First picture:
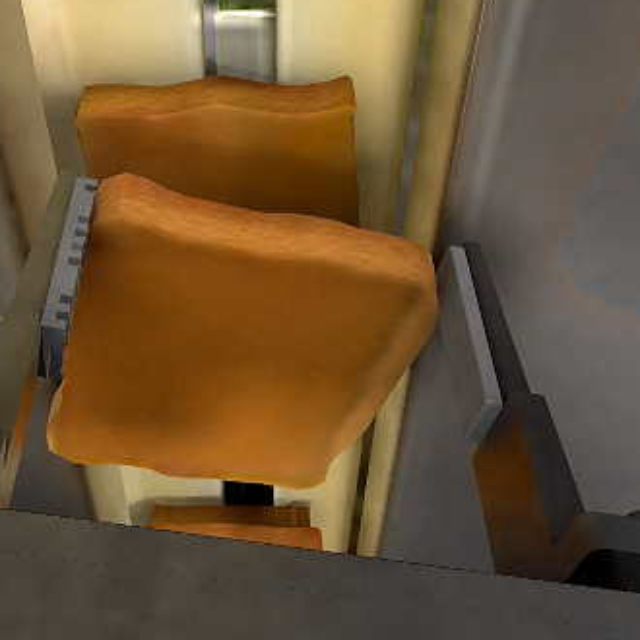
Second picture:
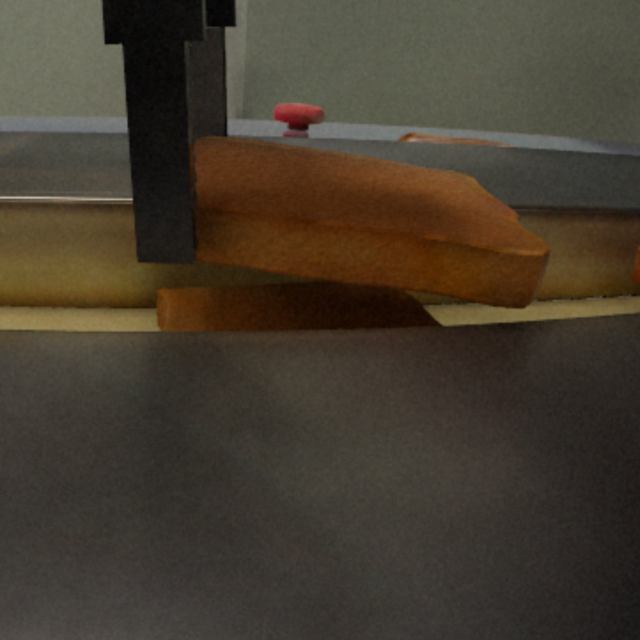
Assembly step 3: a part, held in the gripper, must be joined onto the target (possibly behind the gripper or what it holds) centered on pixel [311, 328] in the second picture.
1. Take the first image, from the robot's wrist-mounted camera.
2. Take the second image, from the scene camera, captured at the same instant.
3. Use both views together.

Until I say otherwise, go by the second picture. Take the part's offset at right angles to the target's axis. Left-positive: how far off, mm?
-4.7 mm

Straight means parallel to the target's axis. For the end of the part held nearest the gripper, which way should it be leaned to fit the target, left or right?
left

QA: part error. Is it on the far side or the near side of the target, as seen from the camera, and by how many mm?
Far side, 1.3 mm
